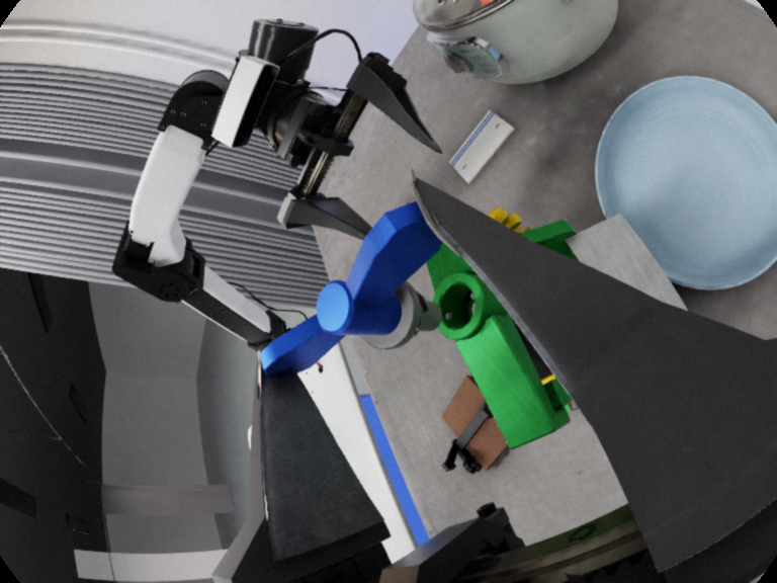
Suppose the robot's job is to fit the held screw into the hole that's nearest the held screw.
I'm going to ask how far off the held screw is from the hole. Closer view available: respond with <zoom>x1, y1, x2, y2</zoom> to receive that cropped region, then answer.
<zoom>320, 220, 560, 460</zoom>
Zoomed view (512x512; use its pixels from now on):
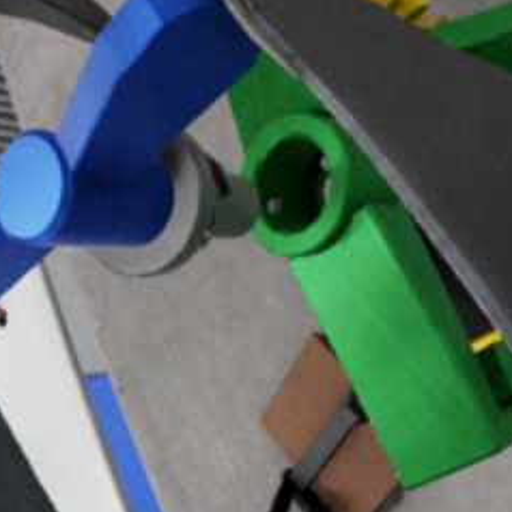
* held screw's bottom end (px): (235, 206)
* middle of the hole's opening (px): (289, 183)
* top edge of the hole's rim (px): (295, 134)
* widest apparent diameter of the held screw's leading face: 65 px
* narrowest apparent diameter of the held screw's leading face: 55 px
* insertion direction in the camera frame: [0.78, 0.12, 0.61]
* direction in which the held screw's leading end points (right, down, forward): [0.61, 0.11, 0.78]
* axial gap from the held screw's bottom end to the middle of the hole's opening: 17.0 mm
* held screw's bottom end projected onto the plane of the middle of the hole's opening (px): (293, 211)
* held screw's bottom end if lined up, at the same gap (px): (232, 175)
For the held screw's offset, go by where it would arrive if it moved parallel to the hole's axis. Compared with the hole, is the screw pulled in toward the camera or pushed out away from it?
Pulled in
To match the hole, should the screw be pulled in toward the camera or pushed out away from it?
Pushed out
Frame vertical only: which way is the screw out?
Toward the bottom
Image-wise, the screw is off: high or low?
Low
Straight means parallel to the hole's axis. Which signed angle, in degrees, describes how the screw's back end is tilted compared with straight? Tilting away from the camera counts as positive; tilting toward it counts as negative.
-14°
